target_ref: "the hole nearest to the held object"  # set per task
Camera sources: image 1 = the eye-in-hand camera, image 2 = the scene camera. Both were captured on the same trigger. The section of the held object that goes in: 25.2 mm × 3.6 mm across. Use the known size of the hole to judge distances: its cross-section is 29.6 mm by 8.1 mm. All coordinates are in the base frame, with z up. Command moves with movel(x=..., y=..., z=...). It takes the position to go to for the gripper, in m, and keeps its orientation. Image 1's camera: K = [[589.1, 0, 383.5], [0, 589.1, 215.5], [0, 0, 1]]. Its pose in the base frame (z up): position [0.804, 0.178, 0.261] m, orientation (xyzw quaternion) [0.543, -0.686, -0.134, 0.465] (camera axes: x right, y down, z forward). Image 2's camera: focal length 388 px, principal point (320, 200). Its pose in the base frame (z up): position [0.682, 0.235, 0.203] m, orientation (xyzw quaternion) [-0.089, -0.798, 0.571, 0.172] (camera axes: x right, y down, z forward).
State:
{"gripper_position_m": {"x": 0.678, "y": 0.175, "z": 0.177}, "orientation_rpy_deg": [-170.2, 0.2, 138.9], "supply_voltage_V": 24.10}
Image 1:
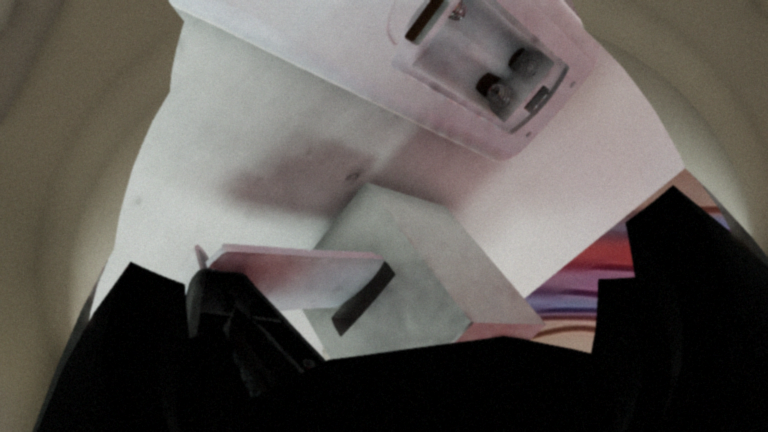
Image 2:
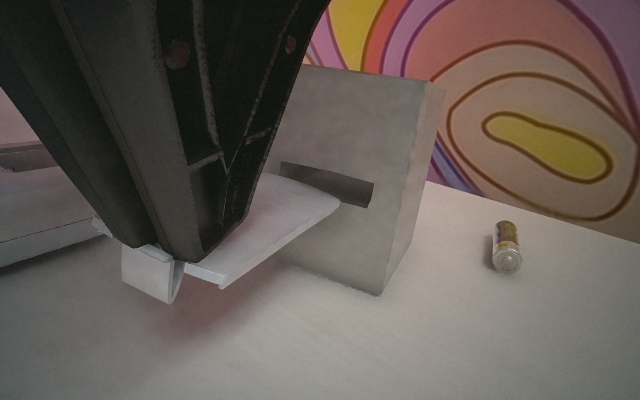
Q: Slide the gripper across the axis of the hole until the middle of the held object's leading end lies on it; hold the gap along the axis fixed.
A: movel(x=0.674, y=0.179, z=0.179)
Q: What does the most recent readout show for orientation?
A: [-170.2, 0.2, 138.9]
